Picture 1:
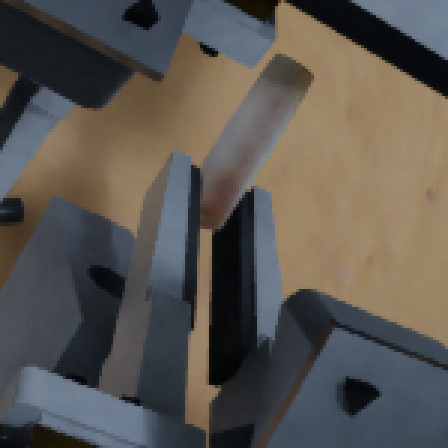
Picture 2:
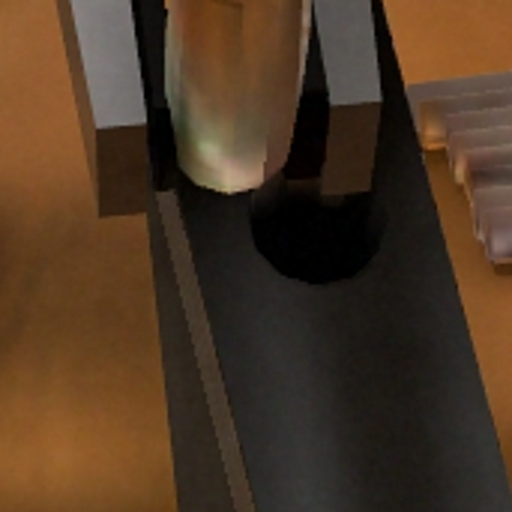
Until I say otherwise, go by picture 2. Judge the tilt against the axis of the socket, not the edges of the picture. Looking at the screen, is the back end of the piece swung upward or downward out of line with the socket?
upward
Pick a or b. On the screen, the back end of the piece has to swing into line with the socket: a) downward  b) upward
a
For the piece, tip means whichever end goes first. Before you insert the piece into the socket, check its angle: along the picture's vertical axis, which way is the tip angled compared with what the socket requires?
Down
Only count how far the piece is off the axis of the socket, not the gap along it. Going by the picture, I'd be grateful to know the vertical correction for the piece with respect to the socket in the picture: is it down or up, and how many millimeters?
Down, 1.3 mm
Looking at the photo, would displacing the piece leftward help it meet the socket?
No
